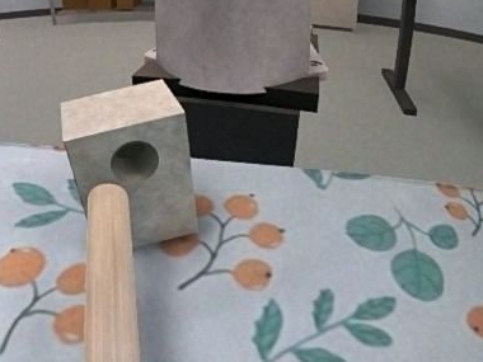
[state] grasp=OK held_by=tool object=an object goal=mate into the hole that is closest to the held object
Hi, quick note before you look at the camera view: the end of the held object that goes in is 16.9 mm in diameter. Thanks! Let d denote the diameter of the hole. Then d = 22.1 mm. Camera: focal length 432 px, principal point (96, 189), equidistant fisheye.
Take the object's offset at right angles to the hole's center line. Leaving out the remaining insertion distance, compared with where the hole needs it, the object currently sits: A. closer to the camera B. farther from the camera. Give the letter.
B
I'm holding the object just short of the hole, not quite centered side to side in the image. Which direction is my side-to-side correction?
Rightward.
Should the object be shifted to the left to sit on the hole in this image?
No
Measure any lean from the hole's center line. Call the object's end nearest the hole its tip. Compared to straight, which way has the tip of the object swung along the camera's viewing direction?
Toward the camera
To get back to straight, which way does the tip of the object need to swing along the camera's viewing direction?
Away from the camera
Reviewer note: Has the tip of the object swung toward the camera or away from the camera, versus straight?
The tip has swung 2.9° toward the camera.
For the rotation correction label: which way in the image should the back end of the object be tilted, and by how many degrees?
Right, 6.7°
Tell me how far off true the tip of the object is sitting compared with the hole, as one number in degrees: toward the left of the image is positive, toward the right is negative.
-6.7°
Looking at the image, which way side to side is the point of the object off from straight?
Right
